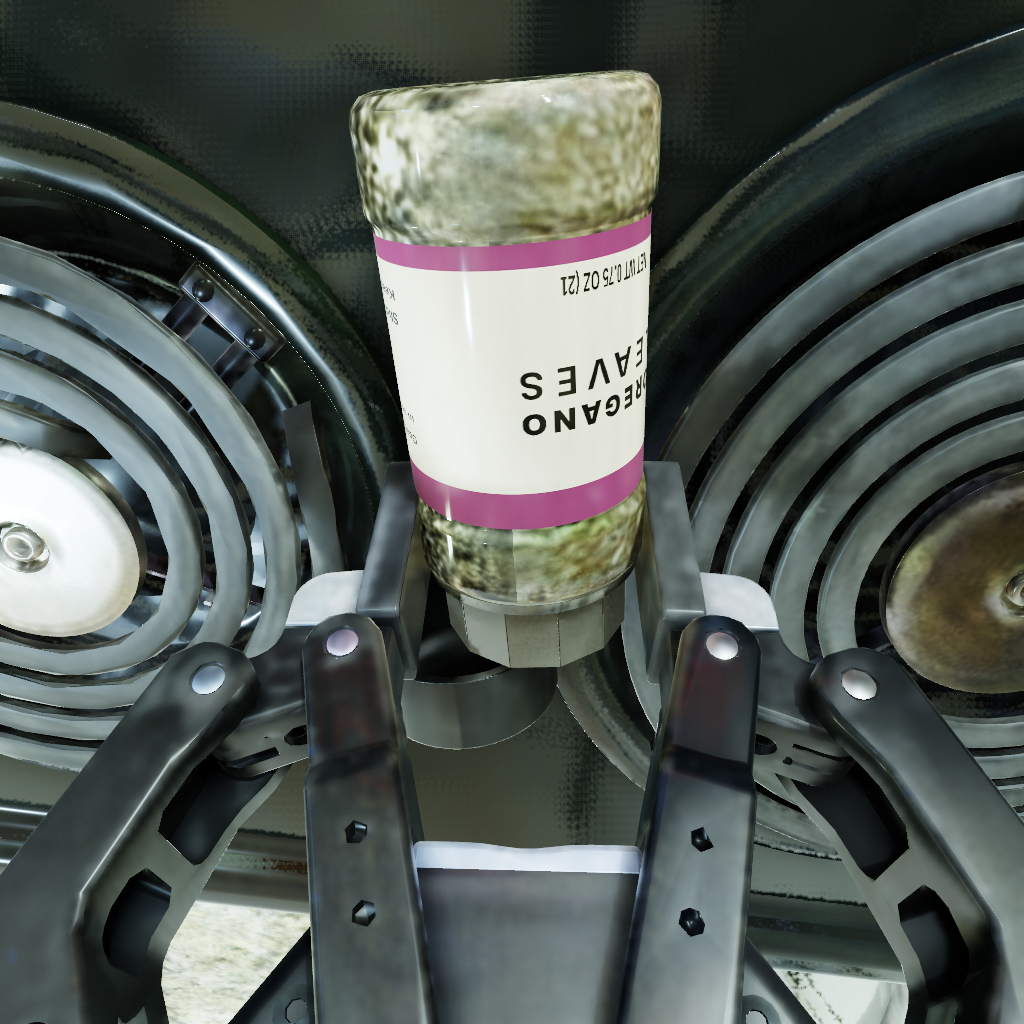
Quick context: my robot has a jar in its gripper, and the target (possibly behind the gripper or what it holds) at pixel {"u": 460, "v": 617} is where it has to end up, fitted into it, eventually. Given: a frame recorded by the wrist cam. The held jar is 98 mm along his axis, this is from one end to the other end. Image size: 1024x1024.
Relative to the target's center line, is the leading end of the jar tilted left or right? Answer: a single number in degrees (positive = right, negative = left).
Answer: 0
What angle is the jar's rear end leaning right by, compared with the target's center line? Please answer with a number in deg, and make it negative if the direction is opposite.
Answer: 0
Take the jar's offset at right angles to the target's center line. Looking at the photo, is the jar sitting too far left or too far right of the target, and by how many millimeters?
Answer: Too far right, 17 mm
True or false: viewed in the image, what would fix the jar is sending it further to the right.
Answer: False
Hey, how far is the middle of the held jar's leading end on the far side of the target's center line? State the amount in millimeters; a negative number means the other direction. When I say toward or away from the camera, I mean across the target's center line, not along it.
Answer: -7
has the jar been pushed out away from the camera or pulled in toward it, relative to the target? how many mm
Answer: pulled in toward the camera, 7 mm
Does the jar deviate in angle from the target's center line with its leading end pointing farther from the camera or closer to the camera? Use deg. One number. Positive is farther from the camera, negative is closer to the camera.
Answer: +4
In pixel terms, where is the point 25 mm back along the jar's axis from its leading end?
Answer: (530, 509)
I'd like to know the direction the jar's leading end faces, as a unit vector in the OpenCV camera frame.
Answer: [0.07, 0.84, 0.53]
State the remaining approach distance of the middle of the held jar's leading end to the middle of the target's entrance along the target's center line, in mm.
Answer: 6 mm
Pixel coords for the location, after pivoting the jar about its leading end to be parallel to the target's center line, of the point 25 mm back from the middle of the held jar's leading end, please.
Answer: (530, 505)
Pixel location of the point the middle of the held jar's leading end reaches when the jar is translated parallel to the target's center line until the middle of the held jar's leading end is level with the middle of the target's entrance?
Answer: (538, 629)
